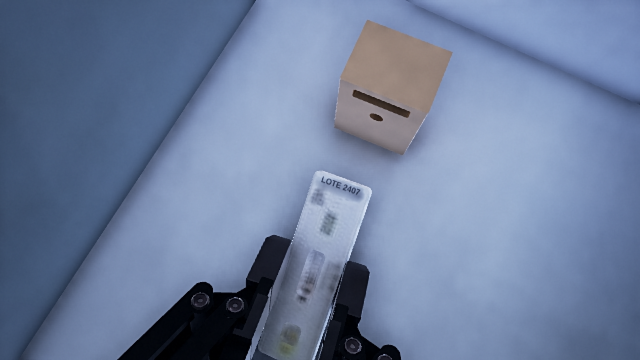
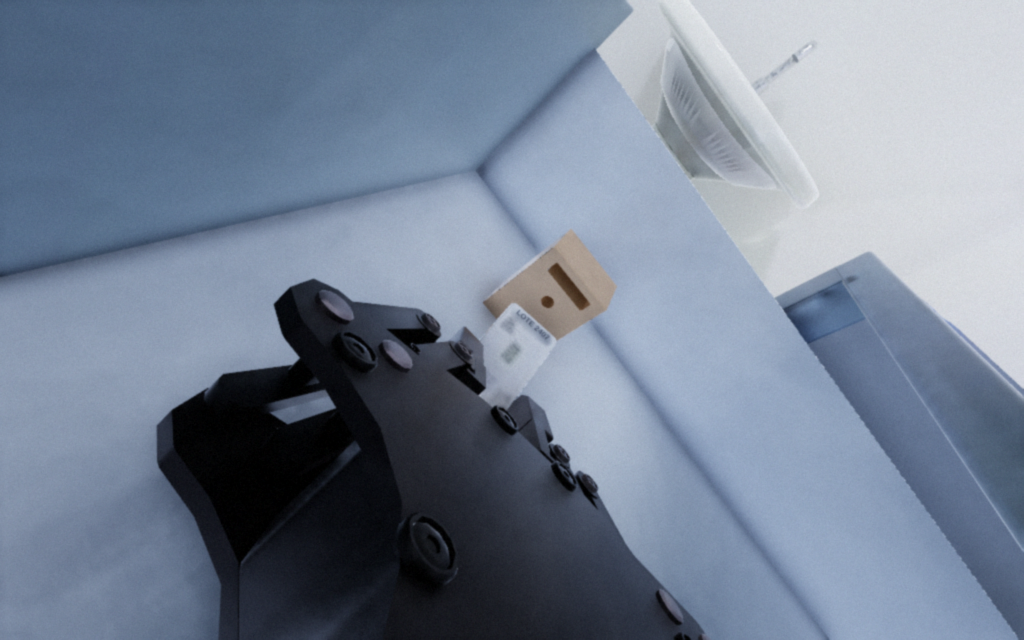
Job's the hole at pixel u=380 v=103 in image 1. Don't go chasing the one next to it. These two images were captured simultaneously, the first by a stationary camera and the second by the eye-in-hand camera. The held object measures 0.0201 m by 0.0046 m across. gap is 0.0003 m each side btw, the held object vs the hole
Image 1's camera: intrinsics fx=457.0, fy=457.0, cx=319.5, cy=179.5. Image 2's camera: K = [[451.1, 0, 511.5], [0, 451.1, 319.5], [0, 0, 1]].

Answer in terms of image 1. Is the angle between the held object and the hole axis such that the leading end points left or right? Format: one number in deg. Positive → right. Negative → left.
-5

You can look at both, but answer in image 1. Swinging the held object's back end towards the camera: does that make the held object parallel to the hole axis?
Yes

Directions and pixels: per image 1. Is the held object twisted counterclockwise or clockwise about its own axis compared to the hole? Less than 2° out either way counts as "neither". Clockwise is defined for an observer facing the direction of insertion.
Counterclockwise

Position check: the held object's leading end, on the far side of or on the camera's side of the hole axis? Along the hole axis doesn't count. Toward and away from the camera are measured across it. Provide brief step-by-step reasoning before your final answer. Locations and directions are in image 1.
Image 1: leading end at (344, 178), hole at (380, 103)
Image 2: leading end at (533, 323), hole at (568, 287)
Let g be the gap along the axis, d the offset away from image 1's camera, and s the offset to the right in image 1
s ≈ -1.2 mm
In image 1 it looks 27.3 mm out along the axis: 0.89 g + 0.45 d = 27.3
In image 2 it looks 16.4 mm out along the axis: 0.45 g + 0.83 d + 0.33 s = 16.4
Solving: g = 28.2 mm, d = 5.0 mm
Final answer: Far side

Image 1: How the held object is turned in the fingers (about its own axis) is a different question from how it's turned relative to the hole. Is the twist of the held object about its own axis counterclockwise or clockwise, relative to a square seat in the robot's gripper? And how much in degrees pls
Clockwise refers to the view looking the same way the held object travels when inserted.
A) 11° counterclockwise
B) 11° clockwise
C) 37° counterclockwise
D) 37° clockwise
A
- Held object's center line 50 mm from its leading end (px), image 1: (298, 314)
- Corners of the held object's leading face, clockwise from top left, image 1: (315, 169), (319, 169), (373, 188), (371, 189)
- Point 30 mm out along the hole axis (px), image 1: (347, 181)
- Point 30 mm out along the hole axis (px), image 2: (545, 321)
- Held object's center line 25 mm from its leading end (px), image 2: (491, 375)
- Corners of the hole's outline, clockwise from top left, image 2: (546, 269), (557, 262), (591, 304), (580, 311)
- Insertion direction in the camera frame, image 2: [0.36, -0.43, 0.83]
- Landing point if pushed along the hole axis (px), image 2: (556, 291)
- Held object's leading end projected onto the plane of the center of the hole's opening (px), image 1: (375, 108)
